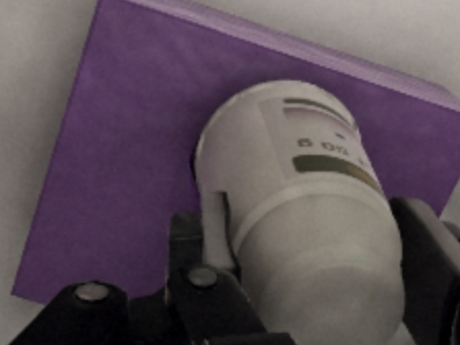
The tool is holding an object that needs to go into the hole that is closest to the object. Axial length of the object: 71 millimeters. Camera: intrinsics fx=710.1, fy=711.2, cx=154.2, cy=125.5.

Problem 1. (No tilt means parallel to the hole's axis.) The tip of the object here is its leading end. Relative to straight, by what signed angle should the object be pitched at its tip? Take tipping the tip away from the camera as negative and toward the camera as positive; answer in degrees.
-4°

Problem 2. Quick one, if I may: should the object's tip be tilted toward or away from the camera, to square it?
Away

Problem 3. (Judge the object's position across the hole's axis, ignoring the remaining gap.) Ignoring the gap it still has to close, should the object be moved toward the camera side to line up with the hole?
No

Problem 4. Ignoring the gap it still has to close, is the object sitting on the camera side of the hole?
Yes

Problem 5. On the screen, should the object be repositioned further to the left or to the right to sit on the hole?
It should be repositioned further to the left.
